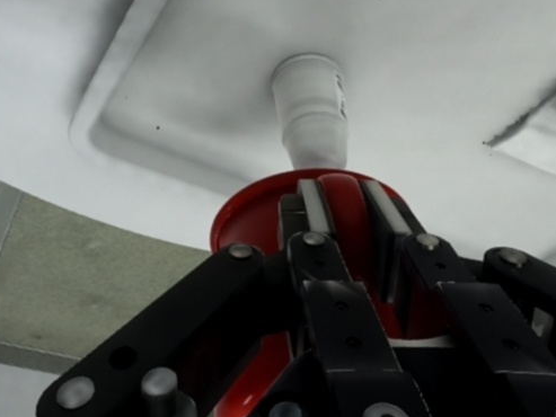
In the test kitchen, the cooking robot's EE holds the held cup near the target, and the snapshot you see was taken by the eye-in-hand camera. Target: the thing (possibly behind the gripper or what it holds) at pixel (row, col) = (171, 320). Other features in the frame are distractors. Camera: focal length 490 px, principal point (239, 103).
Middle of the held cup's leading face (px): (310, 236)
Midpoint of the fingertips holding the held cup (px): (334, 207)
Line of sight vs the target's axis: 52°
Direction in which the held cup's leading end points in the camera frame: [0.01, -0.60, 0.80]
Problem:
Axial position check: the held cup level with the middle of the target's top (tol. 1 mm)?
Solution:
No
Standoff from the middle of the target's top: 41.1 mm
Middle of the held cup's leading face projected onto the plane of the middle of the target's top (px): (302, 166)
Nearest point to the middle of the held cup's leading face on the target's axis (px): (331, 241)
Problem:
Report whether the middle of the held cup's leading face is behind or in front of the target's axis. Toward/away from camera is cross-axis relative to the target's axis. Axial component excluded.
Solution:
In front
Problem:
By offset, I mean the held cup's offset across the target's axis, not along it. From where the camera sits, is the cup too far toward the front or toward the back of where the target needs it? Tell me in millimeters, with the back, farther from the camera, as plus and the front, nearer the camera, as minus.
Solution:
-5.9 mm
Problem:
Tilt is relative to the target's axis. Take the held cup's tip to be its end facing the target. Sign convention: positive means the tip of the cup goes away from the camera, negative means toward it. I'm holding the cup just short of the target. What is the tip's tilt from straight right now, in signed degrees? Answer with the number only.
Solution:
7
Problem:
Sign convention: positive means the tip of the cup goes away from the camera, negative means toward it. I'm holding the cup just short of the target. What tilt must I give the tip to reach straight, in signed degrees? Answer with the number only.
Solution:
-7
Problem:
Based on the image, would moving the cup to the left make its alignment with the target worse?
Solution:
Yes
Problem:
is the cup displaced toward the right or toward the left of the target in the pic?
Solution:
toward the left
